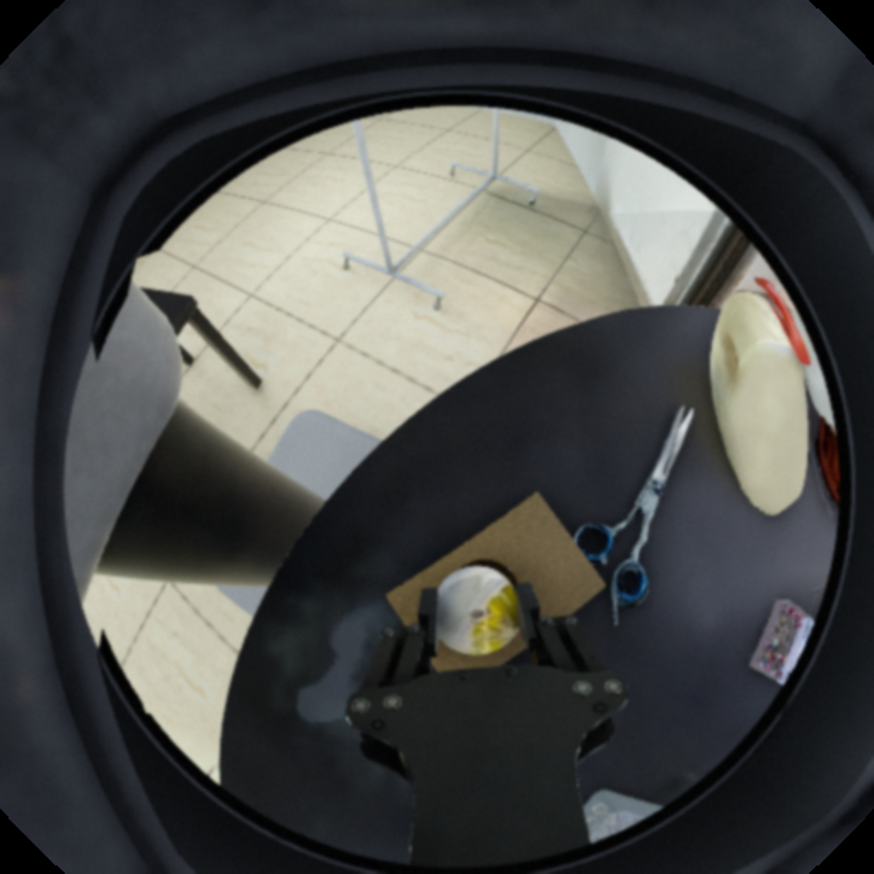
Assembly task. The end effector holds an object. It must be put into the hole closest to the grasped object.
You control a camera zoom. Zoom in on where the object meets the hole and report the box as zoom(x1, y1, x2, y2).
zoom(360, 500, 550, 690)
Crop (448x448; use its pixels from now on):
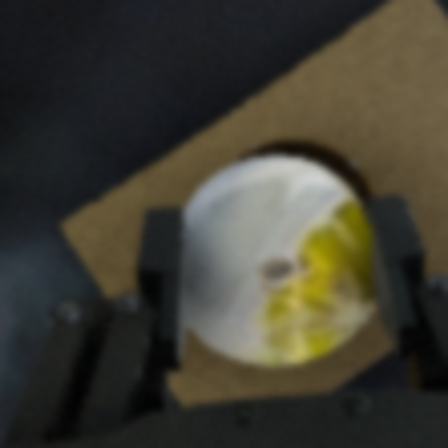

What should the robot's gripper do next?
Tilt the object's back end 15 deg up in the image, pivoting on its leading end. Move the object 5.3 mm right and 3.5 mm up in the image. Then push it straight in.

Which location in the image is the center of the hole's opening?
(293, 225)

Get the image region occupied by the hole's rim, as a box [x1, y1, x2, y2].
[203, 137, 383, 312]

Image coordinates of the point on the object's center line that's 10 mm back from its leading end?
(276, 262)

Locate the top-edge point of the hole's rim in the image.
(292, 137)

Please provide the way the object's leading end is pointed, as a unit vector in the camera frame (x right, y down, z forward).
[0.04, 0.10, 0.99]

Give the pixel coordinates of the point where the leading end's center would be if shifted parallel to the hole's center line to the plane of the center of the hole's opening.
(271, 241)

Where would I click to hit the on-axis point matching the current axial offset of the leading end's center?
(298, 229)

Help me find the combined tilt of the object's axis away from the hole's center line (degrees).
15
